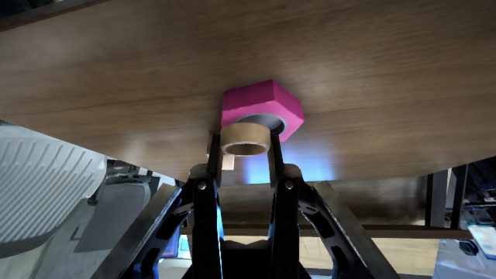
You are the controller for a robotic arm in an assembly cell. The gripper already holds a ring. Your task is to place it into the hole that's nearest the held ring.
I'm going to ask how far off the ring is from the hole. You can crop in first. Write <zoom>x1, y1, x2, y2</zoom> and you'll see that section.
<zoom>180, 60, 310, 190</zoom>
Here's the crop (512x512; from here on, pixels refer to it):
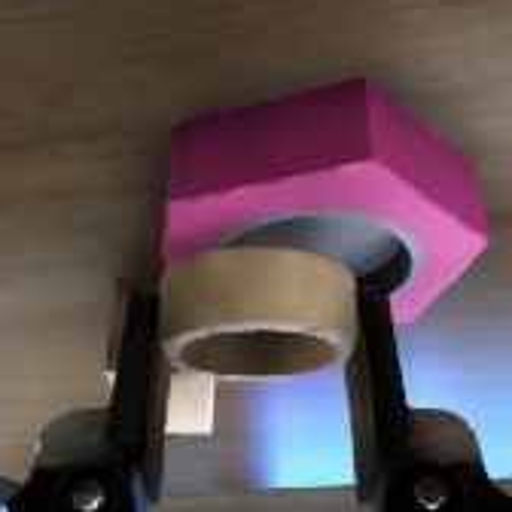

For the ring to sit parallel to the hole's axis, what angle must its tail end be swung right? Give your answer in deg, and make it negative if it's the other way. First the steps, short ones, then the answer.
Leading end at (257, 288)
10 mm back along its center line: (258, 333)
If it were straight, that would be at (257, 331)
The difference has a component of 0.3 px right
At about 4.88 px/mm, that's 0.3 / 4.88 = 0.1 mm
Its tail end leans asin(0.1 / 10) = 1° that way, so its leading end points left
=> -1

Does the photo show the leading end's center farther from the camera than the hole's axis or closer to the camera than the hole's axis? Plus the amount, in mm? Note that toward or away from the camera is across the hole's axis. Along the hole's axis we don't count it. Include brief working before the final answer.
Leading end at (257, 288), hole at (311, 274)
Gap along the axis ≈ 5.6 mm
Pushed straight in, it lands at (257, 265)
Its miss has a component of 9.5 px closer to the camera
Scale that way ≈ 2.34 px/mm
Offset = 9.5 / 2.34 = 4.1 mm
=> 4.1 mm closer

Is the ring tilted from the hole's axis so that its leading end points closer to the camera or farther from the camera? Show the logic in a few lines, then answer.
Leading end at (257, 288)
10 mm back along its center line: (258, 333)
If it were straight, that would be at (257, 331)
The difference has a component of 2.1 px farther from the camera
At about 2.05 px/mm, that's 2.1 / 2.05 = 1.0 mm
Its tail end leans asin(1.0 / 10) = 6° that way, so its leading end points closer to the camera
=> Closer

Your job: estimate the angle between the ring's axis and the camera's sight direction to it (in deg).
67

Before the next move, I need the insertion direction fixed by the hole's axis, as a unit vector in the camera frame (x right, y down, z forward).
[-0.01, -0.90, 0.44]

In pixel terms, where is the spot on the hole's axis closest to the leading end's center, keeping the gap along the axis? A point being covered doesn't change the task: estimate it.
(313, 296)

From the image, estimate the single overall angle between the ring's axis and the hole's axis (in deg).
6
